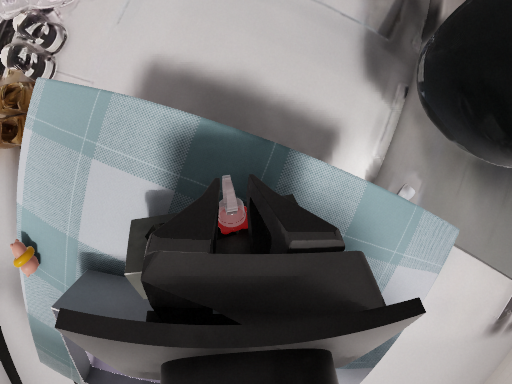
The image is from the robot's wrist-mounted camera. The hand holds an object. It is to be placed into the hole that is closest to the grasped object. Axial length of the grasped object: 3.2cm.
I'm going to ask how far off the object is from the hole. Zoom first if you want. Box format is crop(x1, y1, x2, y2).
crop(190, 160, 290, 260)
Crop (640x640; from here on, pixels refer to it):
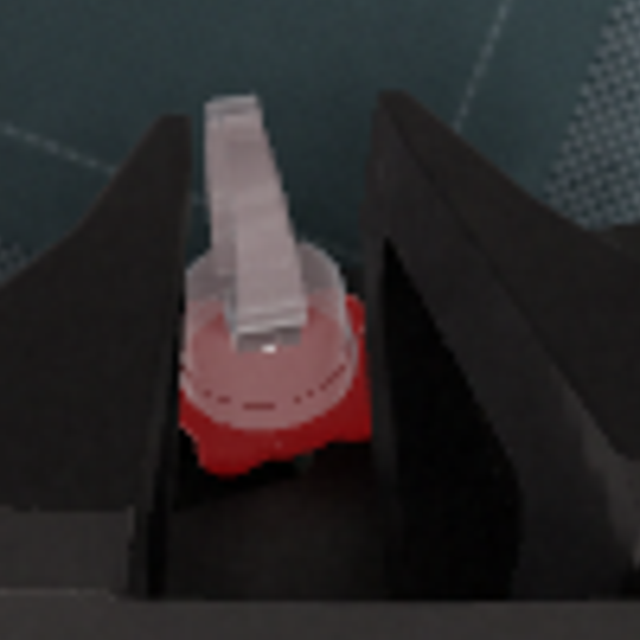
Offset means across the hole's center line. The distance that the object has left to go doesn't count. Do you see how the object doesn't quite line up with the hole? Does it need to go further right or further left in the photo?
It needs to go further left.
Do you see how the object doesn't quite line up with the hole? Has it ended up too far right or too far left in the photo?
It's ended up too far right.
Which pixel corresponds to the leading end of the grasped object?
(272, 387)
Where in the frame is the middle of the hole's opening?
(192, 415)
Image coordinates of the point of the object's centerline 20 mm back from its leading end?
(255, 230)
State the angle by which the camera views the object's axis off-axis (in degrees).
43
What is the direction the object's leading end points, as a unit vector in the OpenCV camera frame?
[0.01, 0.75, 0.66]
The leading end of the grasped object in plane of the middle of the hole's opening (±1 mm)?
yes
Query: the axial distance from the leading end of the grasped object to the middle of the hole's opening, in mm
0.7
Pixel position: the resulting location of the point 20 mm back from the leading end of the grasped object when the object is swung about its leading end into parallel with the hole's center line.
(257, 231)
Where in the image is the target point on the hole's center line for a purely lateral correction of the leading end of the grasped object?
(191, 411)
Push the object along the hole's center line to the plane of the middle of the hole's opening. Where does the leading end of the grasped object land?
(272, 391)
